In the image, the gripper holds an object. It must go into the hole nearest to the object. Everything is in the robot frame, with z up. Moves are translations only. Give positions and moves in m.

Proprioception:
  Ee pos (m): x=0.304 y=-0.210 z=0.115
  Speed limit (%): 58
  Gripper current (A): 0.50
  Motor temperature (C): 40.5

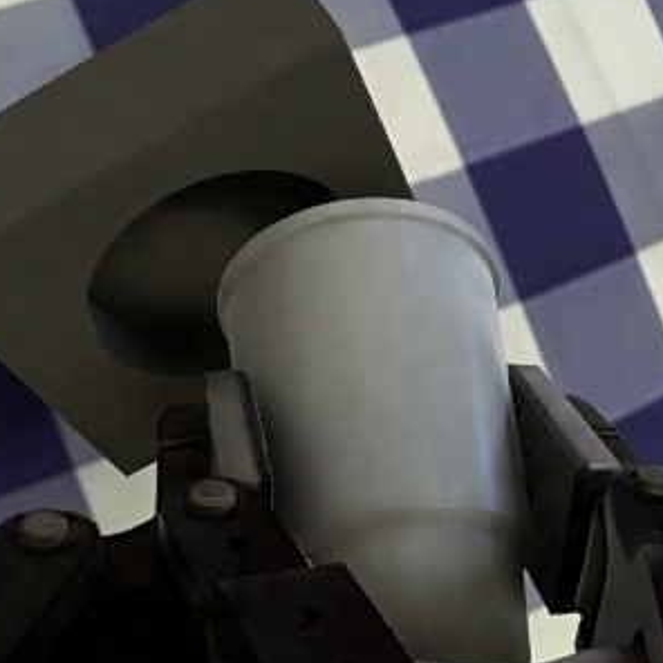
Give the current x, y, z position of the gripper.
x=0.304 y=-0.210 z=0.115
